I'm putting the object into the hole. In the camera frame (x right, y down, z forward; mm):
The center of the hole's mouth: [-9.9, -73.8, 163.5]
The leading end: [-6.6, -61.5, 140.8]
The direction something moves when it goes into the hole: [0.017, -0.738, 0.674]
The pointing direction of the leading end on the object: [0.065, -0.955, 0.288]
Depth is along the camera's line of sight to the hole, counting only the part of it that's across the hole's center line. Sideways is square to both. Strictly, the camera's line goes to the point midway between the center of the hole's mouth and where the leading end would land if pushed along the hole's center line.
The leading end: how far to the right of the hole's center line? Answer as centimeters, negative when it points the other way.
+0.23
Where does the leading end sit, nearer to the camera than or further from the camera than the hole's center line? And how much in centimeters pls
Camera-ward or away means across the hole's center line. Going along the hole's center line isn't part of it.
0.89 cm nearer
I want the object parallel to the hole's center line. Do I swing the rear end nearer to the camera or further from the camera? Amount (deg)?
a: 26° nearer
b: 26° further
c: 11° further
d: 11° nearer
a
